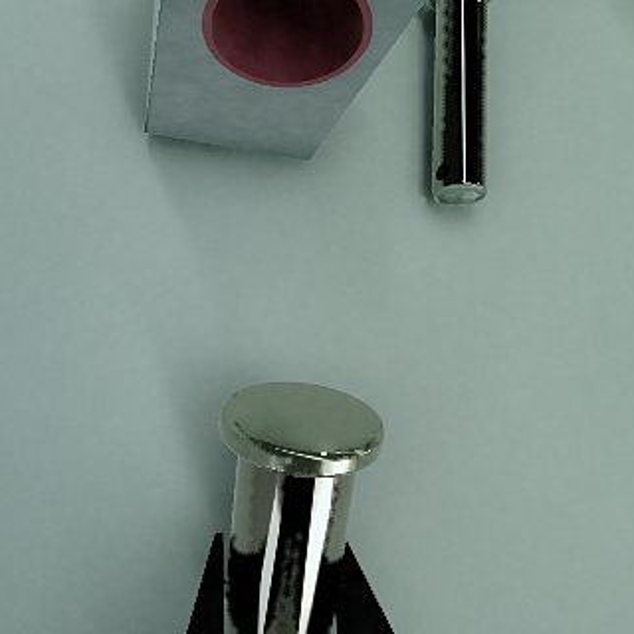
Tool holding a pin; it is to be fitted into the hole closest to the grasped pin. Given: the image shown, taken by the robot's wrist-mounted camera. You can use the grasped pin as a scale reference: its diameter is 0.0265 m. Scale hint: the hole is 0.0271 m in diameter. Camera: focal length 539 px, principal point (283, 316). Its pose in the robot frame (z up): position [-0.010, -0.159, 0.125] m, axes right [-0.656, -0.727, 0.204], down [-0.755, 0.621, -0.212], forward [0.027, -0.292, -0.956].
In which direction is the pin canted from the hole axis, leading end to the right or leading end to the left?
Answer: Right
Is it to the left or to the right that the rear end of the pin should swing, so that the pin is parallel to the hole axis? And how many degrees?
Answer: Right, 6°
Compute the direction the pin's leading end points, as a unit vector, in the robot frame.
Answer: [0.65, -0.59, 0.48]
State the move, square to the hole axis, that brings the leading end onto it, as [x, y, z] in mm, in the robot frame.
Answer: [2.7, 3.0, 3.8]
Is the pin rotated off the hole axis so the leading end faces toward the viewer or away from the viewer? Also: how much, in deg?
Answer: Toward, 28°
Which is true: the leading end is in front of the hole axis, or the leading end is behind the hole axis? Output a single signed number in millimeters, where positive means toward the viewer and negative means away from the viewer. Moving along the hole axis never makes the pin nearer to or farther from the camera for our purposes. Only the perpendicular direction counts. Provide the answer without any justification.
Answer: -4.6
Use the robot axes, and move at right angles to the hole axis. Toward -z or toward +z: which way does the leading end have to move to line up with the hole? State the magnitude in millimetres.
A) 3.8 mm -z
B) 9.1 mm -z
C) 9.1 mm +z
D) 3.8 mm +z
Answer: D
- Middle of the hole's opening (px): (287, 33)
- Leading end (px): (303, 411)
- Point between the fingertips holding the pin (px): (279, 542)
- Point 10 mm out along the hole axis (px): (286, 83)
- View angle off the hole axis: 50°
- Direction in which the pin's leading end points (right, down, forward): [0.10, -0.96, -0.26]
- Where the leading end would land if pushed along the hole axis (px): (304, 51)
